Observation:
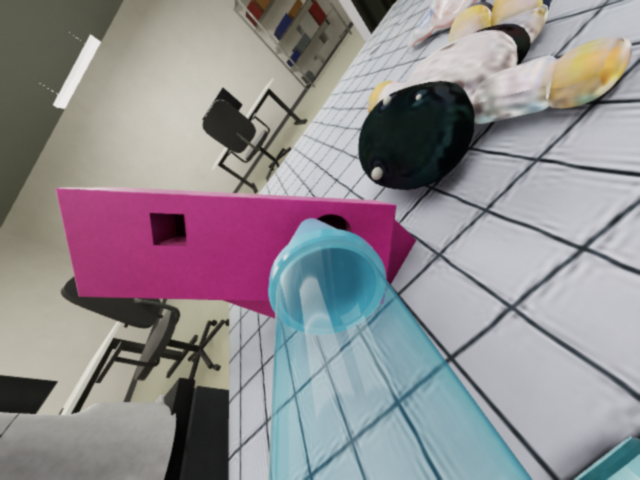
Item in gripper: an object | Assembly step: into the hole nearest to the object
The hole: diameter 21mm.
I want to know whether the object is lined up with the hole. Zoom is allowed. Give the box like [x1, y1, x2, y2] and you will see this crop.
[210, 140, 400, 330]
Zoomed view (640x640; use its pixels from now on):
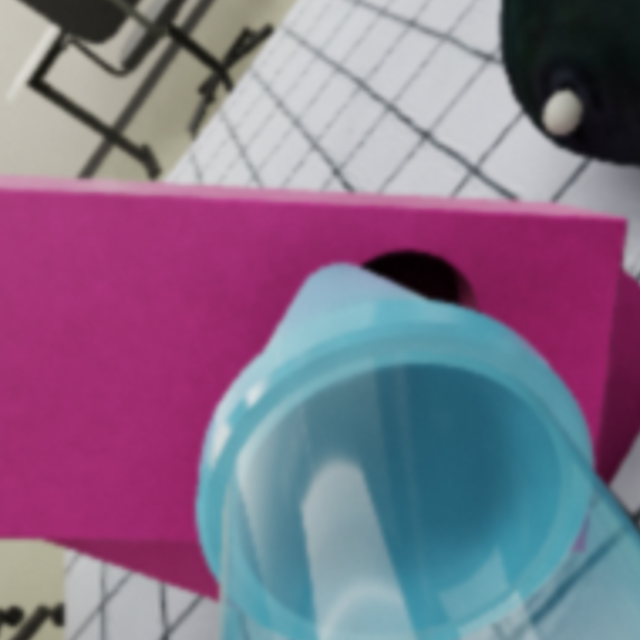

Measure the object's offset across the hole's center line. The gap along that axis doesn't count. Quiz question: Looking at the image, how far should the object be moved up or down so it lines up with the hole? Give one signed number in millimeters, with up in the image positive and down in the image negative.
-4 mm

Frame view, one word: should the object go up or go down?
down

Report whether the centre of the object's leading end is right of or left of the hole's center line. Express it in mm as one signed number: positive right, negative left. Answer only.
-9

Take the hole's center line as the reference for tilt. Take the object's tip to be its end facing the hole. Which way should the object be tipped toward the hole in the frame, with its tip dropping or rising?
dropping

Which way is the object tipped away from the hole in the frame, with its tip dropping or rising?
rising

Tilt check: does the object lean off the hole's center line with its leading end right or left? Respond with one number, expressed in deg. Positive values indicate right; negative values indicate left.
-6

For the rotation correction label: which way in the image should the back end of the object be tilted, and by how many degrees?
Left, 6°

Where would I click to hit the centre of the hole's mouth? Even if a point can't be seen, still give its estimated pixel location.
(406, 325)

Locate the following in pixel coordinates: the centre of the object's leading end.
(339, 301)

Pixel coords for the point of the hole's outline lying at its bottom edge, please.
(405, 396)

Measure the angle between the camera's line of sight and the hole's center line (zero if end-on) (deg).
14°

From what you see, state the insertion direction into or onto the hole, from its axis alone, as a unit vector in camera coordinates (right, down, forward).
[-0.05, -0.23, 0.97]

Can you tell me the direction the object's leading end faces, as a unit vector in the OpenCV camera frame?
[-0.15, -0.41, 0.90]

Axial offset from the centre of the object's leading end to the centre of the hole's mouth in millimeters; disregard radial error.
Hard to tell when looking along the axis: roughly 0 to 6 mm. A side view would help.

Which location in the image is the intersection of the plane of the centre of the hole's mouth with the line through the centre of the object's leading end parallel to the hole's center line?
(339, 299)
